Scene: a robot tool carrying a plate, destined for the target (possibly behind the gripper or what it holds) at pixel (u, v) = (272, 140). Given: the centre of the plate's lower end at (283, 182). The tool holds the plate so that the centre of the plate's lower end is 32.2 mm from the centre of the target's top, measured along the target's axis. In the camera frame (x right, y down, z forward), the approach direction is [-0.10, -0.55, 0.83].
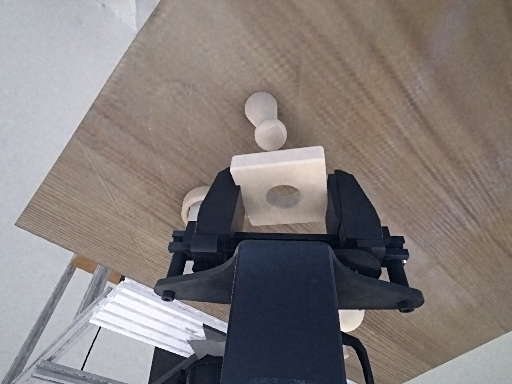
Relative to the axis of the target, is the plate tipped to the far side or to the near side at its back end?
Far side
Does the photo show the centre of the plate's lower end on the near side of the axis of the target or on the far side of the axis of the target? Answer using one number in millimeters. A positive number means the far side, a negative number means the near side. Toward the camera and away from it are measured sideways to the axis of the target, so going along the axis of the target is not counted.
9.3
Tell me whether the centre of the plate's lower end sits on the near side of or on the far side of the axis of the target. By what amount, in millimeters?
9.3 mm to the far side
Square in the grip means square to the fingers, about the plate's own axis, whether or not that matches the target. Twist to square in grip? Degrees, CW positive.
+9°
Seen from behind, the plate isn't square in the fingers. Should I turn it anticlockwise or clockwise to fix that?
clockwise
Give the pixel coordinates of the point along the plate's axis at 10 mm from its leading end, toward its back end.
(283, 197)
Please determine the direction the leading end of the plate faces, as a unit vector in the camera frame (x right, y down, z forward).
[0.07, -0.74, 0.66]
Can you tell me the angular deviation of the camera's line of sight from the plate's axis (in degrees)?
46
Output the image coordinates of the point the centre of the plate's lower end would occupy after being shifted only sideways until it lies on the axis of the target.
(282, 166)
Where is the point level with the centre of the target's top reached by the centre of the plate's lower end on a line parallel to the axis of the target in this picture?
(274, 155)
